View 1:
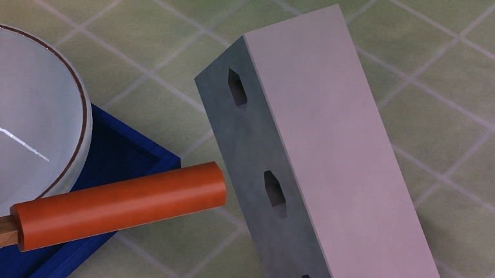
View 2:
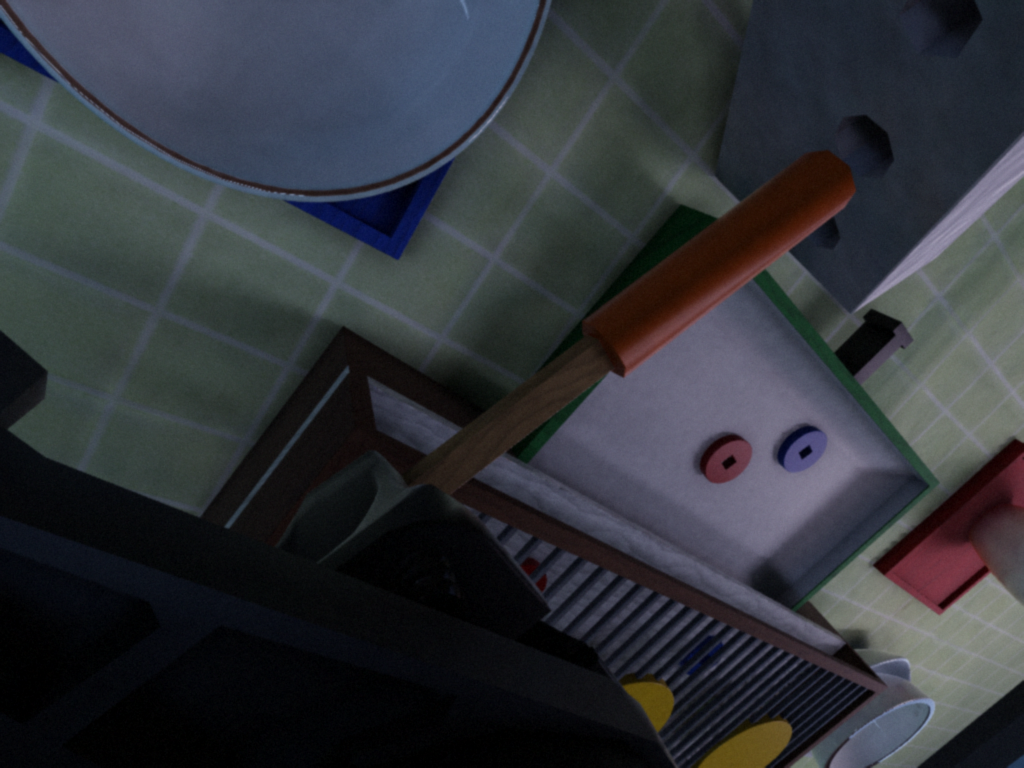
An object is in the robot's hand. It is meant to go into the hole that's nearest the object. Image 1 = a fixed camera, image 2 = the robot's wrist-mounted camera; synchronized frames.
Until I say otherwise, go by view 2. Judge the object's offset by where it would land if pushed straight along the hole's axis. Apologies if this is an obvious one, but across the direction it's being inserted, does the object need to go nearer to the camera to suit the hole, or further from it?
further
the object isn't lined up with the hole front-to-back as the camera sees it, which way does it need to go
back, away from the camera
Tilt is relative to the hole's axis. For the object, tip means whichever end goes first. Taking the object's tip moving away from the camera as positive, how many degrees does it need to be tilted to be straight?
-8°
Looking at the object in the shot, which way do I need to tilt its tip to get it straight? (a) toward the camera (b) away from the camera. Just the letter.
a
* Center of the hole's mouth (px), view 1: (275, 194)
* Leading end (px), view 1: (217, 184)
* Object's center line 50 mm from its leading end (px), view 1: (84, 213)
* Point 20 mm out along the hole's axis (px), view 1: (225, 212)
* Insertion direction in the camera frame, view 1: [0.91, -0.31, 0.29]
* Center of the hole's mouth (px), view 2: (862, 147)
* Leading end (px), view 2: (826, 179)
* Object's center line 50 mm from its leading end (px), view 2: (677, 292)
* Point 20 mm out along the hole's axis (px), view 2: (802, 188)
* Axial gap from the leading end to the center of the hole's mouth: 21 mm
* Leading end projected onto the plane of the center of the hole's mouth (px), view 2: (893, 133)
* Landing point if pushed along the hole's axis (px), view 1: (269, 165)
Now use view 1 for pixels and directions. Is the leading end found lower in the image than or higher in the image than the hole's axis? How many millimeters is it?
Higher, 11 mm
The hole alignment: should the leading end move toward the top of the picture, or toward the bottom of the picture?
Down
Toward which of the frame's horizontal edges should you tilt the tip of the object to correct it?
Toward the top edge
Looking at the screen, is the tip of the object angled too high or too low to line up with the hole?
Too low
